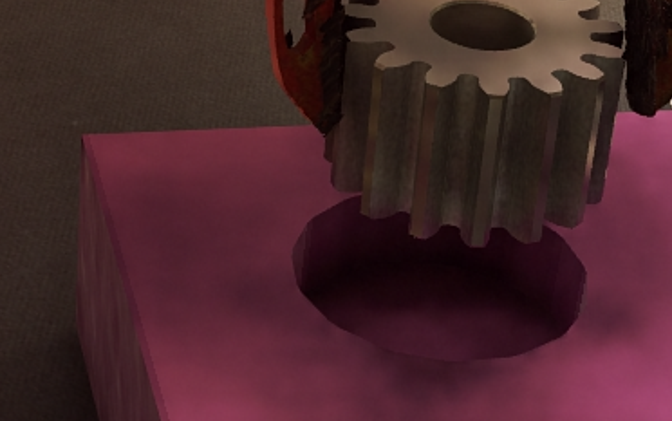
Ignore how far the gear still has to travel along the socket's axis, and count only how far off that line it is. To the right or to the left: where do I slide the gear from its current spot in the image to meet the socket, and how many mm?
To the left, 1.3 mm
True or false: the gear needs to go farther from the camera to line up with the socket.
True
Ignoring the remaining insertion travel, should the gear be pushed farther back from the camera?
Yes.
